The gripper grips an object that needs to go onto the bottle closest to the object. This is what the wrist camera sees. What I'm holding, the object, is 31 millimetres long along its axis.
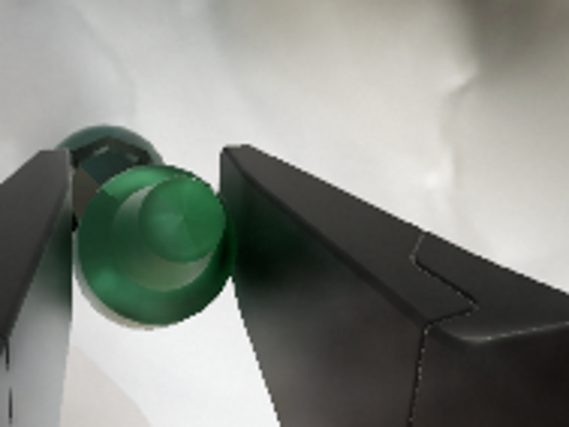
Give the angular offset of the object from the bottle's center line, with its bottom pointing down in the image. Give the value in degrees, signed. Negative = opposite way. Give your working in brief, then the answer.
Bottom at (144, 254)
30 mm back along its center line: (168, 214)
If it were straight, that would be at (163, 271)
The difference has a component of 56.8 px up in the image
At about 10.05 px/mm, that's 56.8 / 10.05 = 5.7 mm
Its rear end leans asin(5.7 / 30) = 11° that way, so its bottom points down in the image
=> 11

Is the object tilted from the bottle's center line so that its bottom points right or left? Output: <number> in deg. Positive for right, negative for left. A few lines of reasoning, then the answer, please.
Bottom at (144, 254)
30 mm back along its center line: (168, 214)
If it were straight, that would be at (163, 271)
The difference has a component of 5.9 px right
At about 9.81 px/mm, that's 5.9 / 9.81 = 0.6 mm
Its rear end leans asin(0.6 / 30) = 1° that way, so its bottom points left
=> -1

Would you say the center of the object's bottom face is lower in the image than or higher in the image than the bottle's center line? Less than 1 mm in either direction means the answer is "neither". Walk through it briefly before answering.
Bottom at (144, 254), bottle at (108, 189)
Gap along the axis ≈ 5.1 mm
Pushed straight on, it lands at (142, 251)
Its miss has a component of 62.1 px down in the image
Scale that way ≈ 7.01 px/mm
Offset = 62.1 / 7.01 = 8.9 mm
=> Lower

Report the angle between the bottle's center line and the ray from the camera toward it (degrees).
2°

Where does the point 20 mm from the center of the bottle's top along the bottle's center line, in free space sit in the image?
(111, 186)
